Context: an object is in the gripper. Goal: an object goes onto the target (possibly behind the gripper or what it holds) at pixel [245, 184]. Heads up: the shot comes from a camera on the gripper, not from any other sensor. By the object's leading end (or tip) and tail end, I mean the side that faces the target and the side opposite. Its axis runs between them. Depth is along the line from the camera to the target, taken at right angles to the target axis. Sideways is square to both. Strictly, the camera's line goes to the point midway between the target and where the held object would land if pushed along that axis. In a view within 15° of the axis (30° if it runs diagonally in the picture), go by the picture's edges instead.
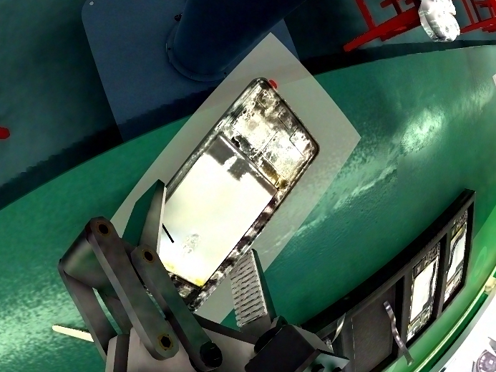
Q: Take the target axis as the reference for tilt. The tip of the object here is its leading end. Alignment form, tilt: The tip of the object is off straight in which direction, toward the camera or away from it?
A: The tip is off straight by 10° toward the camera.

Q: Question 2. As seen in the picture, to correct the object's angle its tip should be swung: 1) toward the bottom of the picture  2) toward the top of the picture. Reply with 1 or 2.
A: 1

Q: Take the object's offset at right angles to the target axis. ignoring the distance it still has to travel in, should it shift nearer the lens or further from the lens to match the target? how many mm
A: further from the lens, 13.8 mm

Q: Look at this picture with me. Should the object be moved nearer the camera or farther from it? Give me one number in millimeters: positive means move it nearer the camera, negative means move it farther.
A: -13.8 mm

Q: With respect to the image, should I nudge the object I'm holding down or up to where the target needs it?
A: up

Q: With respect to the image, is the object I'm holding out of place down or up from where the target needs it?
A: down
